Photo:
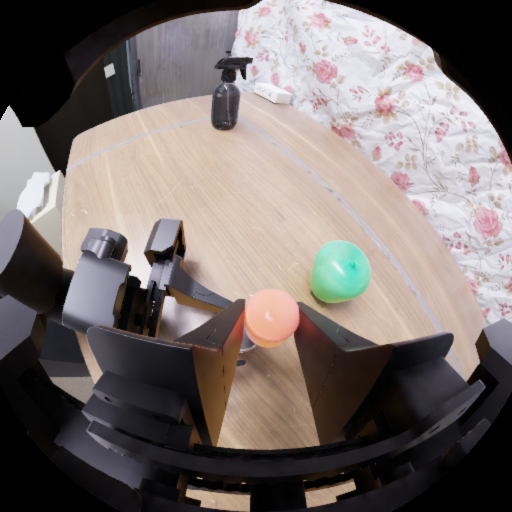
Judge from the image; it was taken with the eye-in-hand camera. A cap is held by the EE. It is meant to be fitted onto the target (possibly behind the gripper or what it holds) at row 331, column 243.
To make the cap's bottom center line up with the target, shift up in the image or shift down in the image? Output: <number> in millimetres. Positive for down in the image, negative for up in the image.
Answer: 3

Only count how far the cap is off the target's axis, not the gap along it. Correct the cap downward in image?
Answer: Yes

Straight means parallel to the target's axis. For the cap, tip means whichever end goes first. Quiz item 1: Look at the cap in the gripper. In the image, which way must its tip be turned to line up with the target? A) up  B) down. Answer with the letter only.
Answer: A
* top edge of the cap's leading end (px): x=267, y=303
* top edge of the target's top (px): x=243, y=312
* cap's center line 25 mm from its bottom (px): x=272, y=313
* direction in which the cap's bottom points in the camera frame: [-0.03, 0.53, 0.85]
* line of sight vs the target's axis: 9.1°

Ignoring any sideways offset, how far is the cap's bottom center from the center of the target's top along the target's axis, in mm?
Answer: Hard to tell when looking along the axis: about 4 to 17 mm. A side view would help.
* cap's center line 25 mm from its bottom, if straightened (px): x=279, y=316
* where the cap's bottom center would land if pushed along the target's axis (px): x=264, y=327
